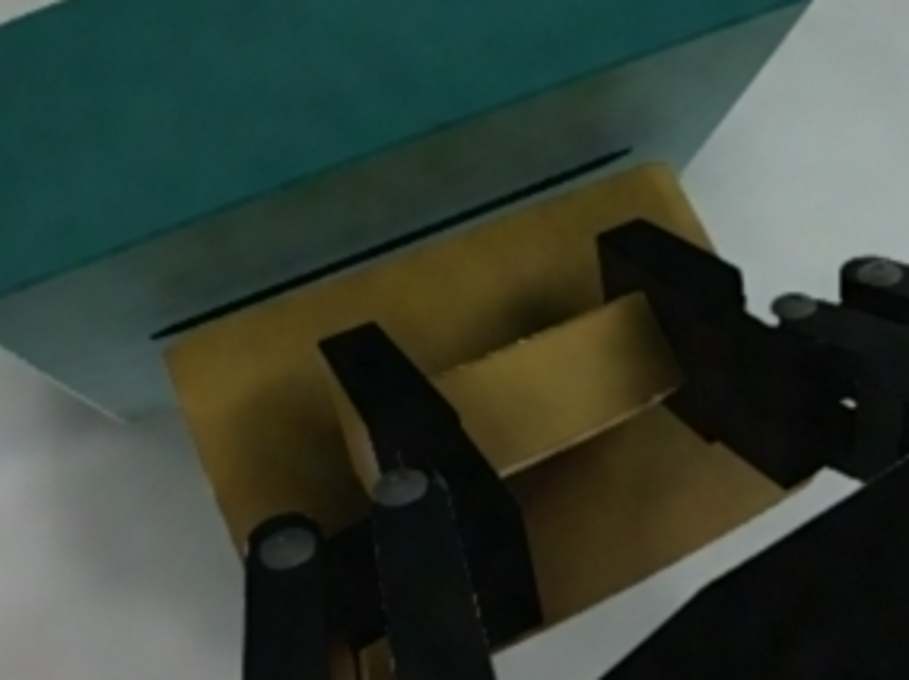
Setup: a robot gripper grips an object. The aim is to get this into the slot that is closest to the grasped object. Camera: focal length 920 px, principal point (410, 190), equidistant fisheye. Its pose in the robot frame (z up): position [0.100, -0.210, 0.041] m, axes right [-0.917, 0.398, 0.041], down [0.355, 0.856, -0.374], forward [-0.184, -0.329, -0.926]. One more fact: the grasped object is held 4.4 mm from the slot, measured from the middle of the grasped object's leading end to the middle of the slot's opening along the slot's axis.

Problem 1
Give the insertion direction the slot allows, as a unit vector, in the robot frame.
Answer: [0.00, -1.00, 0.00]
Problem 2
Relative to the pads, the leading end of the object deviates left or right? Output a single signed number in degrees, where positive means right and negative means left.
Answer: 0
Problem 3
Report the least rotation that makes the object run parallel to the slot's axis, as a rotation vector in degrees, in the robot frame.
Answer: [-1, 0, 0]
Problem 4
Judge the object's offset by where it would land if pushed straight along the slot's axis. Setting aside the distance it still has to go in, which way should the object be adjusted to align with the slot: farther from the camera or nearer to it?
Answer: Farther
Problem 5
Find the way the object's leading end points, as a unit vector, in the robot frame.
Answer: [0.00, -1.00, -0.02]
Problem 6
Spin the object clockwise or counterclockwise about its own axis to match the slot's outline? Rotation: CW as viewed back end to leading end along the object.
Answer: Counterclockwise
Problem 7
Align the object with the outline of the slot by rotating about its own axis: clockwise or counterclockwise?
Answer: Counterclockwise
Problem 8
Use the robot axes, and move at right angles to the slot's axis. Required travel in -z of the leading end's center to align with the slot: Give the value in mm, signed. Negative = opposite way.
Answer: 7.6
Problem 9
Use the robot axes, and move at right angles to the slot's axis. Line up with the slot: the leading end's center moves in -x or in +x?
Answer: +x
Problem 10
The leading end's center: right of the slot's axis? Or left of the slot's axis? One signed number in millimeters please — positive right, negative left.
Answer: 3.0
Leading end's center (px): (430, 247)
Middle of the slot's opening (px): (402, 241)
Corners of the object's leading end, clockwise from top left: (159, 341), (666, 153), (656, 166), (163, 350)
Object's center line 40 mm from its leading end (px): (568, 543)
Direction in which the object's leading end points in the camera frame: [-0.40, -0.85, 0.34]
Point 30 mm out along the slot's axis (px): (496, 447)
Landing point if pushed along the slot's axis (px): (416, 217)
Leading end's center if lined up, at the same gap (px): (415, 270)
